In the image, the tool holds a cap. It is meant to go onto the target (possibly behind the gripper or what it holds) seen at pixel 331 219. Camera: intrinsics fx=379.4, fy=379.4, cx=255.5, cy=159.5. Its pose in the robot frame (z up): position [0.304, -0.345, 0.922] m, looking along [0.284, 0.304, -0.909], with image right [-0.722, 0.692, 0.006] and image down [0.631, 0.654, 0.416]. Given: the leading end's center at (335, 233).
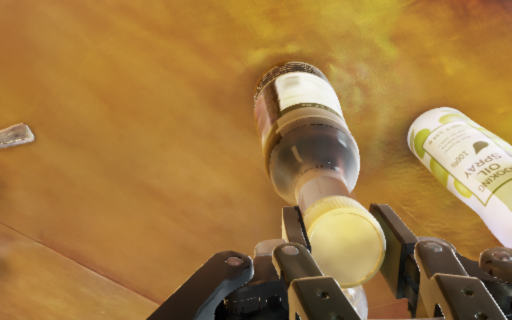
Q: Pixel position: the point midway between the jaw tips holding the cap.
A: (332, 224)
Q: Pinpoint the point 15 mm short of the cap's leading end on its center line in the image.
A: (342, 245)
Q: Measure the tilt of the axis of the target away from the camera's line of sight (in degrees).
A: 35
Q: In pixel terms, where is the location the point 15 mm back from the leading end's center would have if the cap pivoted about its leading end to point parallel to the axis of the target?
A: (342, 256)
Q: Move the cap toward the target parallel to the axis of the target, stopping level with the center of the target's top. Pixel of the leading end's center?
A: (332, 224)
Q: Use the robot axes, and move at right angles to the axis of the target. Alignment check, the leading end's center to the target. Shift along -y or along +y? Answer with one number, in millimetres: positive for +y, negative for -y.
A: -2
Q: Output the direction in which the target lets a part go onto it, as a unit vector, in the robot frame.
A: [0.00, 0.00, -1.00]
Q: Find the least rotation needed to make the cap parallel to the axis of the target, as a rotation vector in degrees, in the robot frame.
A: [-14, 12, 0]
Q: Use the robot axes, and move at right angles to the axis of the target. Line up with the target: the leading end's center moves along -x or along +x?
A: -x
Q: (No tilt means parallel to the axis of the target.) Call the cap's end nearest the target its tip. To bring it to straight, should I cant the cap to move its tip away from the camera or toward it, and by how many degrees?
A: Tip toward the camera, 18°
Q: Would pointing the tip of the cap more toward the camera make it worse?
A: No
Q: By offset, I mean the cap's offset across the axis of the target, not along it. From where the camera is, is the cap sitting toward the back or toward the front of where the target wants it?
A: back
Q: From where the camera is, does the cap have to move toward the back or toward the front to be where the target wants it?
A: front
